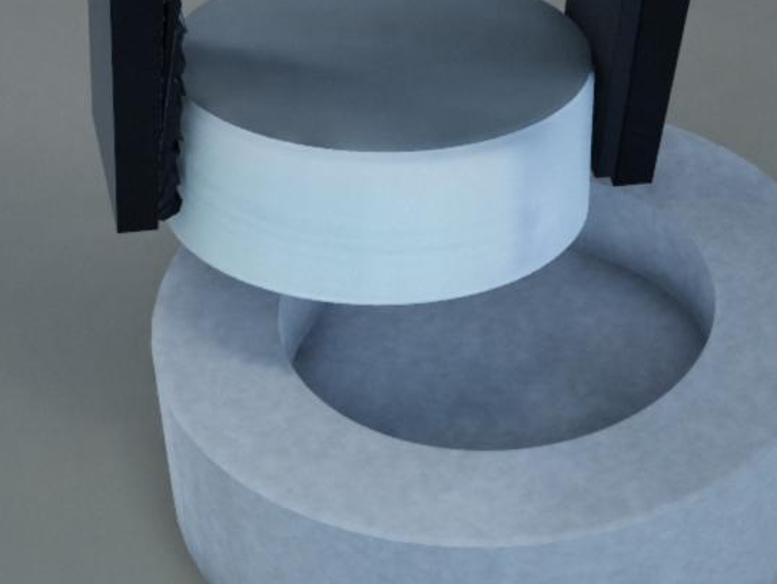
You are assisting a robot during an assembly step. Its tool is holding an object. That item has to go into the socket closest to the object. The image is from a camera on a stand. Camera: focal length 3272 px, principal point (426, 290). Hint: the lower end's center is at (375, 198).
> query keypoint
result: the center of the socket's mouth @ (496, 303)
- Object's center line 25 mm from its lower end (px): (377, 60)
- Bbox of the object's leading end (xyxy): [162, 102, 587, 306]
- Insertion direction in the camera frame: [0.06, 0.77, 0.63]
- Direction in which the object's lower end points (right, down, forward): [-0.02, 0.86, 0.50]
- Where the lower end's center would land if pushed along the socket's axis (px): (381, 263)
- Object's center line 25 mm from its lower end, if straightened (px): (364, 73)
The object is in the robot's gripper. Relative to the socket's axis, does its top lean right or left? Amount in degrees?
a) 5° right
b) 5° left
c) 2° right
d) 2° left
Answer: a
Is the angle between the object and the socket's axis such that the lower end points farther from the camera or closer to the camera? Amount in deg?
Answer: Closer, 9°
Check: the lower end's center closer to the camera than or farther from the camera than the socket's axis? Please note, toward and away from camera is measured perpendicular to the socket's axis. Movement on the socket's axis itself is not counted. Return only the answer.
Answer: Farther
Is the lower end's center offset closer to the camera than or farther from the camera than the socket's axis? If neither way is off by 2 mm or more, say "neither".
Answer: Farther
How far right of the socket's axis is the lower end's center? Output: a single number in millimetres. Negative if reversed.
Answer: -18
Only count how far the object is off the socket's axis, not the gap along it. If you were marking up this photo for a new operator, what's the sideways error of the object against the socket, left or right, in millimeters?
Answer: Left, 18 mm
